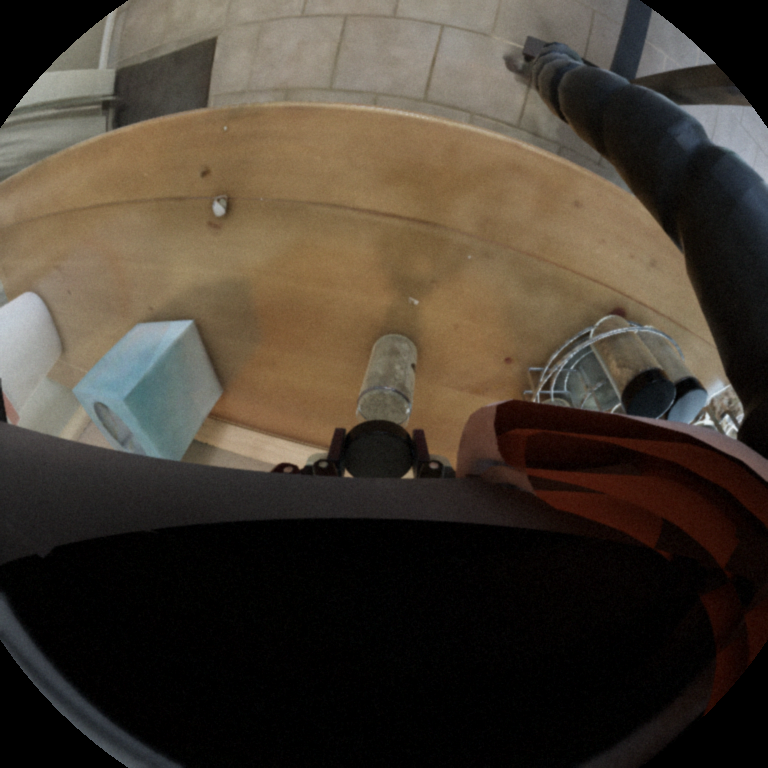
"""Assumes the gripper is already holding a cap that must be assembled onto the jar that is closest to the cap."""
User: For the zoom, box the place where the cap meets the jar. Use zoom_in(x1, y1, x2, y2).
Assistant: zoom_in(280, 300, 460, 480)
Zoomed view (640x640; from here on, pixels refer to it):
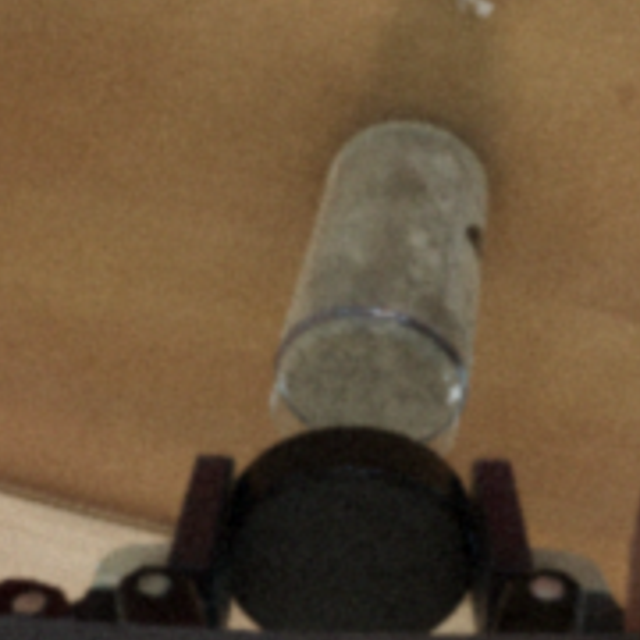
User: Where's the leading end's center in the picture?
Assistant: (348, 523)
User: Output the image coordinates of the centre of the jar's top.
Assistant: (362, 420)
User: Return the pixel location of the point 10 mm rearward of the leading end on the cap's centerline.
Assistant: (349, 561)
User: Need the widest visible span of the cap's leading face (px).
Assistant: 245 px
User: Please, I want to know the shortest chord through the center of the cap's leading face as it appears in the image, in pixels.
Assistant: 185 px
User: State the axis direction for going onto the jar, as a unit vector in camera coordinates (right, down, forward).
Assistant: [0.14, -0.65, 0.75]
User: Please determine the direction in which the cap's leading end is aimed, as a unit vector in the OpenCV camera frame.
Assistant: [-0.02, -0.49, 0.87]
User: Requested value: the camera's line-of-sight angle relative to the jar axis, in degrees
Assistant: 47.5°
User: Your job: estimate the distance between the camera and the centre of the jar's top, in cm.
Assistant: 24.0 cm
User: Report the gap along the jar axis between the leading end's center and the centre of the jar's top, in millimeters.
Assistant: 38 mm
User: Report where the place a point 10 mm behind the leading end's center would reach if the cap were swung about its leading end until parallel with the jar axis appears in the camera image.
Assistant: (339, 568)
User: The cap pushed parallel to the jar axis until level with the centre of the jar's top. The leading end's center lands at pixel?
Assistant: (376, 379)
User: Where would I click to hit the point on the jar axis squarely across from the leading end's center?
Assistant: (334, 563)
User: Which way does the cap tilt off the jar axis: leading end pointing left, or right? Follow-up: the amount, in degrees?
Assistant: left, 7.6°
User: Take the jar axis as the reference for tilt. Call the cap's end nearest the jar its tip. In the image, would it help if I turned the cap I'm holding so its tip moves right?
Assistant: Yes
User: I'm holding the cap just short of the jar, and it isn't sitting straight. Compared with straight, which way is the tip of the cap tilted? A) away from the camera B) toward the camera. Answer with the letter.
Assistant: A
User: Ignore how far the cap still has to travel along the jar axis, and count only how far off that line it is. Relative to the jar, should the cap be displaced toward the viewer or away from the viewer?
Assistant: Away from the viewer
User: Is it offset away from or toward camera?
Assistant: Toward
